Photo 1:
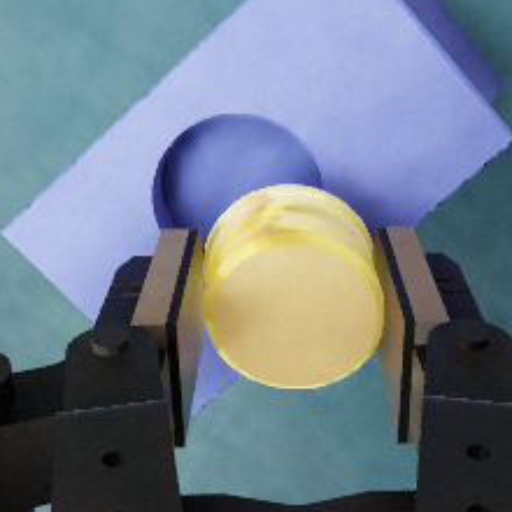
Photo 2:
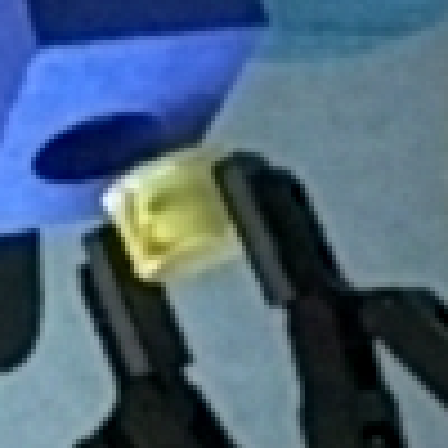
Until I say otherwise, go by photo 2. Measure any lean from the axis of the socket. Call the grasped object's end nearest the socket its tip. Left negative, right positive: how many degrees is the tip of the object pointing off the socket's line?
-4.5°
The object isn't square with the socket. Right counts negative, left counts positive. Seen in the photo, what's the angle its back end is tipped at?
-4.5°
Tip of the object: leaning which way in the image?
Left
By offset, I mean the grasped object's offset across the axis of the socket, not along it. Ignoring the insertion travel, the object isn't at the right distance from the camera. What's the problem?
It's too far from the camera.
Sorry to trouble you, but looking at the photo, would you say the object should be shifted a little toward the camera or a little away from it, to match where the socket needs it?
toward
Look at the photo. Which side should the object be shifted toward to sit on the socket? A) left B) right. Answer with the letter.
A
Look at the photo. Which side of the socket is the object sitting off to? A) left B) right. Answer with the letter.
B
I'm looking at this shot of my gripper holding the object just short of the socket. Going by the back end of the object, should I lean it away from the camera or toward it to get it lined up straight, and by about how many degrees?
Toward the camera, 8.1°
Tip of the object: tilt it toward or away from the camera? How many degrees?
Away, 8.1°
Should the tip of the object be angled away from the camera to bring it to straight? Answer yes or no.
yes
